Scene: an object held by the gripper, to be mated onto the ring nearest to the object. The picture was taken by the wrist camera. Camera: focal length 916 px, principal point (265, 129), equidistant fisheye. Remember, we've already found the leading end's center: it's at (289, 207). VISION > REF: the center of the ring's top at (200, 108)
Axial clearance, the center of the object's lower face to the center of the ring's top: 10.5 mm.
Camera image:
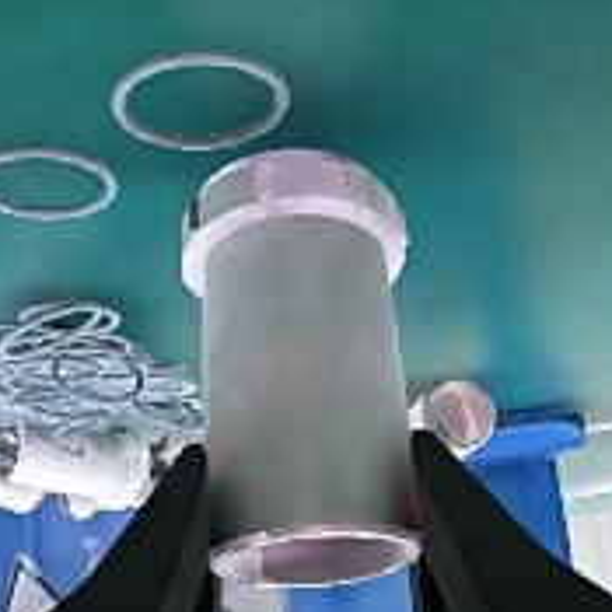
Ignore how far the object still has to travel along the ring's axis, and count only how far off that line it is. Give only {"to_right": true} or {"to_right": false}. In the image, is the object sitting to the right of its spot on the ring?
{"to_right": true}

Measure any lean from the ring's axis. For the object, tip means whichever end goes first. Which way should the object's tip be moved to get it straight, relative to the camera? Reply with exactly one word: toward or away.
toward

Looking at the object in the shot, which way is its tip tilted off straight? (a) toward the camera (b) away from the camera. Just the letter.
b

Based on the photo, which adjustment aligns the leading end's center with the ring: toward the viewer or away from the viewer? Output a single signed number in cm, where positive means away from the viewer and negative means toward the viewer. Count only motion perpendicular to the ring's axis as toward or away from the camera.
-1.08

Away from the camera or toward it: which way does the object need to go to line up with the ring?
toward

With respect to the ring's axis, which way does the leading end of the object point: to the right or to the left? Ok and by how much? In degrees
right, 0.8 deg
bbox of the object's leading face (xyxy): [194, 144, 383, 260]
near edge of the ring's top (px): (193, 57)
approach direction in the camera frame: [-0.06, -0.87, 0.49]
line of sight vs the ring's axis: 59.2 deg
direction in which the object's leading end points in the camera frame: [-0.04, -0.74, 0.67]
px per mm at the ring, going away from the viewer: 3.8
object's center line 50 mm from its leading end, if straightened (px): (318, 573)
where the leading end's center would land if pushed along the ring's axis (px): (284, 141)
